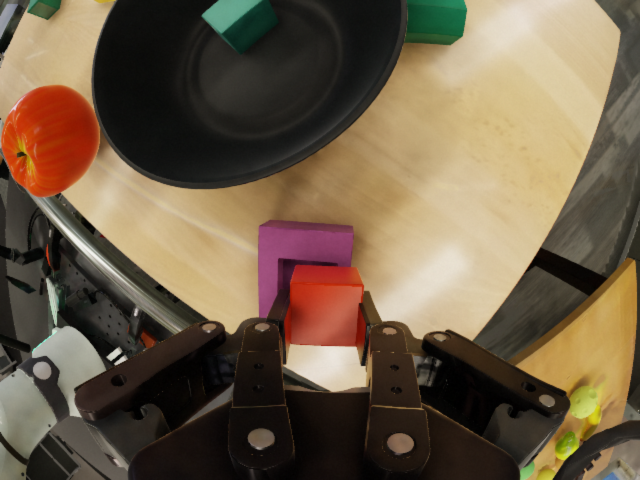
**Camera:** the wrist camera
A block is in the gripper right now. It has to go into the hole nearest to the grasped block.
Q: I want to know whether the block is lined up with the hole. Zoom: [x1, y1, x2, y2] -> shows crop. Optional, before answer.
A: [210, 190, 410, 390]
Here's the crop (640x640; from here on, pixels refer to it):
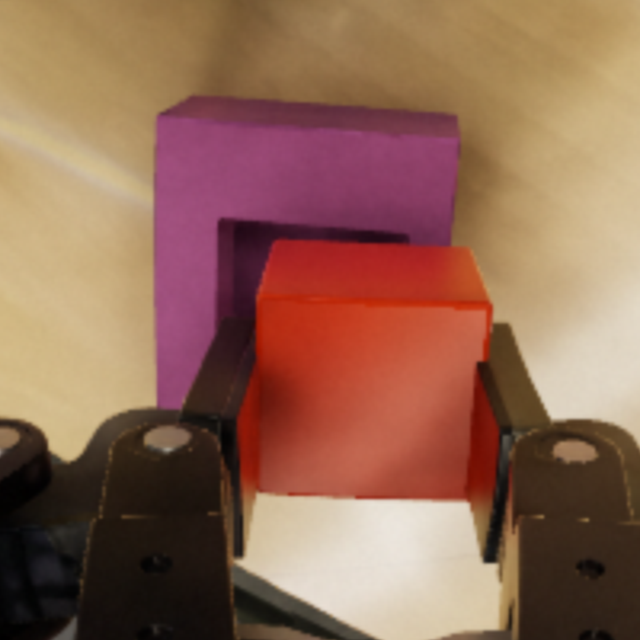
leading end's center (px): (367, 333)
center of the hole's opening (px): (307, 315)
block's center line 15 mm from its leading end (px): (368, 371)
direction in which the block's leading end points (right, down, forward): [0.01, -0.21, 0.98]
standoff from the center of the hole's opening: 7 mm
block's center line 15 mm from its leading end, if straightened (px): (360, 371)
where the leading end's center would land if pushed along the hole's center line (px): (370, 318)
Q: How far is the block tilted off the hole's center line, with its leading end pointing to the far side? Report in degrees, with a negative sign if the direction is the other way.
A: 2
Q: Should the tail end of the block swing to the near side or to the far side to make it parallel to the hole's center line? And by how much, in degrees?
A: 2° to the far side
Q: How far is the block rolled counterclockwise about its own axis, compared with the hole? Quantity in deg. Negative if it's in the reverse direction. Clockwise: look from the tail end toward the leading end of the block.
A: 1
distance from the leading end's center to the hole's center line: 11 mm
